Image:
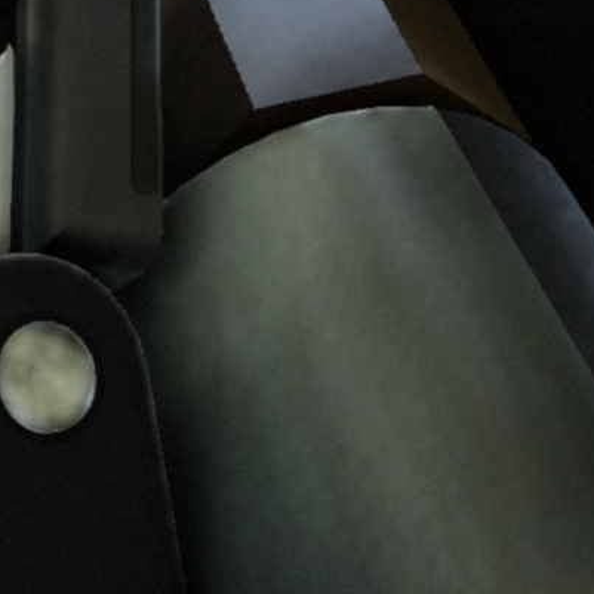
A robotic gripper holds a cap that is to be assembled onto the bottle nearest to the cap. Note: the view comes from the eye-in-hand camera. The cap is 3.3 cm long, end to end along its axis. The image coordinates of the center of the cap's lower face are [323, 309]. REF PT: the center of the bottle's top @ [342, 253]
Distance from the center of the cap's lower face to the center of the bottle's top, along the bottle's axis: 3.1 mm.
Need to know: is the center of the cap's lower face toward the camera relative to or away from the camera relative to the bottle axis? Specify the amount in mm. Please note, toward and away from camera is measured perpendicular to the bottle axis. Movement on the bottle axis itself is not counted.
0.2 mm away

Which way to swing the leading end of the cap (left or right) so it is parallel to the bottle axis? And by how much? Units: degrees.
1° right

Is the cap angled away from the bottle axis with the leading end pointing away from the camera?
no
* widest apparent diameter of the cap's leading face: 546 px
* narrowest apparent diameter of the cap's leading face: 363 px
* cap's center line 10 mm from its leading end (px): [385, 445]
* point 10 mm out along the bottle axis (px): [397, 377]
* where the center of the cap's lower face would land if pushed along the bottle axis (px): [308, 272]
